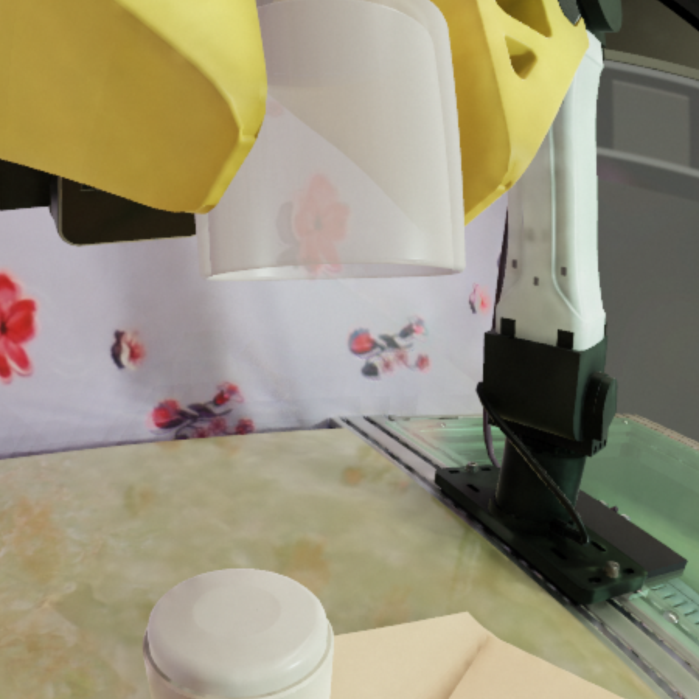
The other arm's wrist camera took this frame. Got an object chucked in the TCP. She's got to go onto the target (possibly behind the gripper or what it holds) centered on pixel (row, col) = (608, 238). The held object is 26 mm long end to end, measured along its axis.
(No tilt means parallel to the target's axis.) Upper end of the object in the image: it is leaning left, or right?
left

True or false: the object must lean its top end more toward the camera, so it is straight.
True

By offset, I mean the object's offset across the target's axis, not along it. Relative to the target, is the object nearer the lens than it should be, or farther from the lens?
Farther

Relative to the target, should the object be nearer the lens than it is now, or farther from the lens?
Nearer

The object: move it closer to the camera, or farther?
Closer

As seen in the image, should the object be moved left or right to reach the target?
Left

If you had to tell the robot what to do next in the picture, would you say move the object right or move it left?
I'd say move it left.
